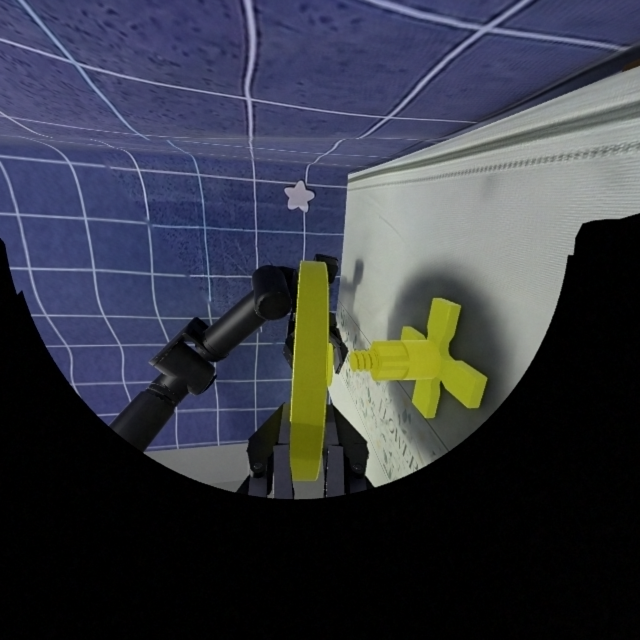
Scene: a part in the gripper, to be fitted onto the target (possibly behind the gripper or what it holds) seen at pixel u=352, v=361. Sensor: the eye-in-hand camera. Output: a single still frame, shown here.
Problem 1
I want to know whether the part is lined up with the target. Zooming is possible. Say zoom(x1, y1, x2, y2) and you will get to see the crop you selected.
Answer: zoom(290, 300, 390, 400)
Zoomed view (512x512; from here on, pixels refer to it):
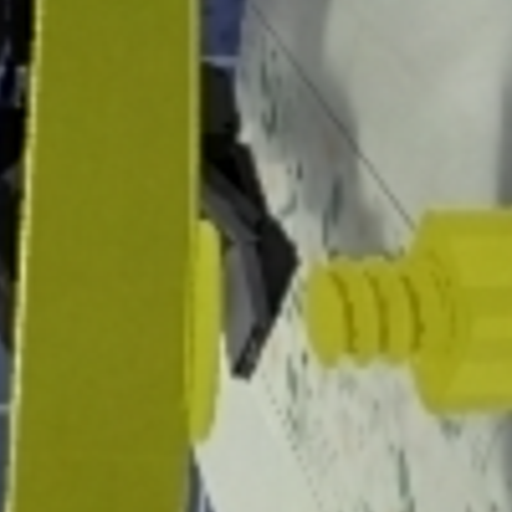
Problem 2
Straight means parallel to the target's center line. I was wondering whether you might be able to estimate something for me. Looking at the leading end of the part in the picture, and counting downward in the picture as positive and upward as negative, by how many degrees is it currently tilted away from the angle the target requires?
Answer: +4°
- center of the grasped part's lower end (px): [209, 331]
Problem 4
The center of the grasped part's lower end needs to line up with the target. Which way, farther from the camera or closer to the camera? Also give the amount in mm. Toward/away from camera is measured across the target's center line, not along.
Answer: Can't tell exactly from this view: somewhere between 3 mm farther and 17 mm farther. I'd look again from closer, or from another side.
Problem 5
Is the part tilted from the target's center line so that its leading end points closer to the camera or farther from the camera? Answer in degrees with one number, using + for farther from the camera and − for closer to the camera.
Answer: -7
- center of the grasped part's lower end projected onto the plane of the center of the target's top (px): [328, 328]
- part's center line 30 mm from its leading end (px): [50, 324]
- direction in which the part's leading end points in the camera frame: [1.00, 0.05, 0.07]
